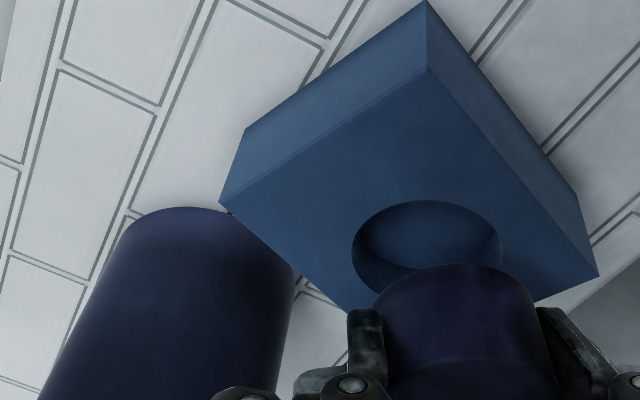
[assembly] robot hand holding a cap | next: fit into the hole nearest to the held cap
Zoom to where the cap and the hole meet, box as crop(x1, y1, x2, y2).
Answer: crop(280, 60, 620, 400)
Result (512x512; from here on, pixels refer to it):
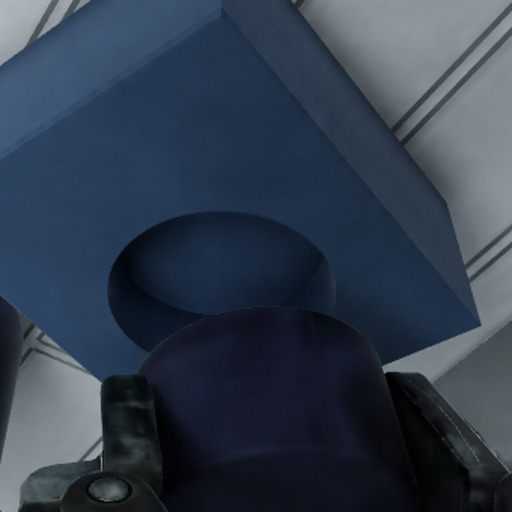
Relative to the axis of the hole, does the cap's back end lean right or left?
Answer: right
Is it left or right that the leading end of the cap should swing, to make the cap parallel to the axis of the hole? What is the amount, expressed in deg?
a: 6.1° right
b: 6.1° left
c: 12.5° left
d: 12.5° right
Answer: a
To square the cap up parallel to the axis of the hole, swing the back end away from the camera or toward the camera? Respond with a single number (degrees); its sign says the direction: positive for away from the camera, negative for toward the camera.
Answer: -2.9
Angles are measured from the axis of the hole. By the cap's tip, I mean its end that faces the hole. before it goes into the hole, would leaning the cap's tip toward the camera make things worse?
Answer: yes
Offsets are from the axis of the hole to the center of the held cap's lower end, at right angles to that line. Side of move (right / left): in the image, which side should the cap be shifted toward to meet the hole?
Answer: Left
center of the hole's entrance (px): (219, 297)
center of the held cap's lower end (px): (255, 385)
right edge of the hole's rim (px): (336, 296)
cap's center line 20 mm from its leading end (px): (273, 487)
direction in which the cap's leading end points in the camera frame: [0.01, -0.67, 0.74]
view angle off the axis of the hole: 44.8°
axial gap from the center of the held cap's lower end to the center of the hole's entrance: 22.5 mm
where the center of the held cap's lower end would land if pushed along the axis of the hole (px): (251, 293)
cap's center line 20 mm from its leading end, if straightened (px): (259, 484)
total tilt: 6.8°
